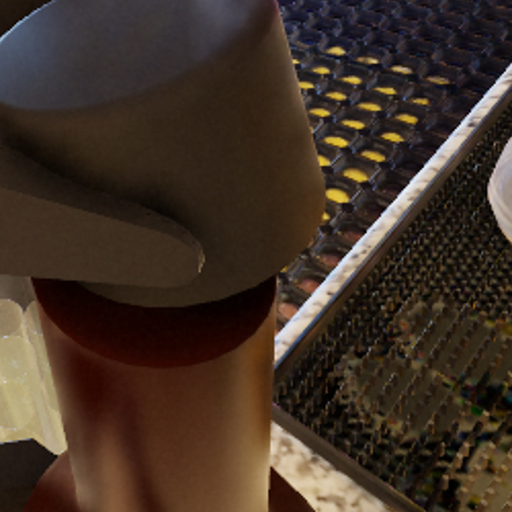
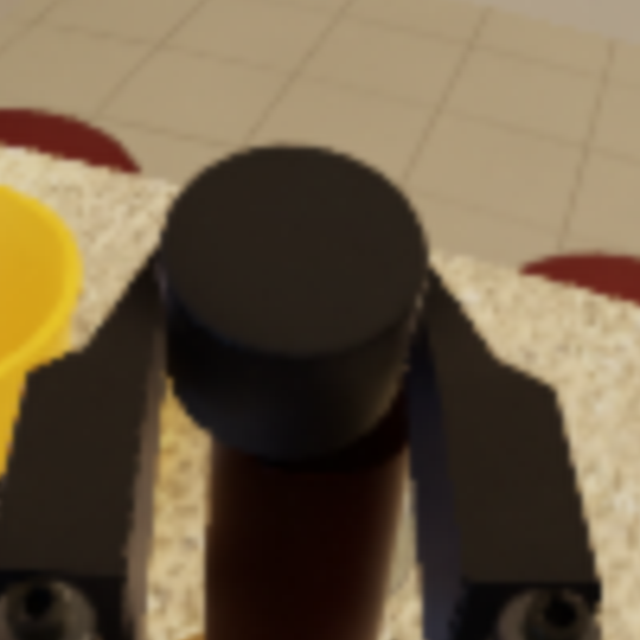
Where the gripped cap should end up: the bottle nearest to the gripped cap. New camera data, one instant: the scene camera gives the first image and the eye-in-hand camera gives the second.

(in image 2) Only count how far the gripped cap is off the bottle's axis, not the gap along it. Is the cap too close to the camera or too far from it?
Too far

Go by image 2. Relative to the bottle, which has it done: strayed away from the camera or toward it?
away

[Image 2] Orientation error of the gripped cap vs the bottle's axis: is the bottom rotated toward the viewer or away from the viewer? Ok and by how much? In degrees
14° away

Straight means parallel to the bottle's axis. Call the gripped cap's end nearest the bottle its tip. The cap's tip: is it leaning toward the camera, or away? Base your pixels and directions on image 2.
away

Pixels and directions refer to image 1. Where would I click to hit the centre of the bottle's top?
[145, 254]

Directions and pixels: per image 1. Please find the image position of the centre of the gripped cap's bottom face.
[173, 200]

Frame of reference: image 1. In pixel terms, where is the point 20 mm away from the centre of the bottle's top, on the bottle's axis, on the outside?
[133, 128]

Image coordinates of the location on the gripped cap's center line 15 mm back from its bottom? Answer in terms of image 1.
[134, 98]

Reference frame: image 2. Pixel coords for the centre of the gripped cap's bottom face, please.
[283, 352]

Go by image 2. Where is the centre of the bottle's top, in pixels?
[316, 395]

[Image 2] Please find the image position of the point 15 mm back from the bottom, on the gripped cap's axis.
[290, 285]

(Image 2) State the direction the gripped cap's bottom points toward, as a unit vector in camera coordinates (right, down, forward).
[-0.11, 0.48, 0.87]

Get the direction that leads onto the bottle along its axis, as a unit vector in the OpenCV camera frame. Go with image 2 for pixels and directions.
[-0.10, 0.68, 0.73]

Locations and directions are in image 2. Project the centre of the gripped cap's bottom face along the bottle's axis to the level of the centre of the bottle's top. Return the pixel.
[281, 382]

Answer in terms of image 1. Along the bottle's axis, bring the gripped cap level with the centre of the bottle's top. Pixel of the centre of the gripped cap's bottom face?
[175, 231]
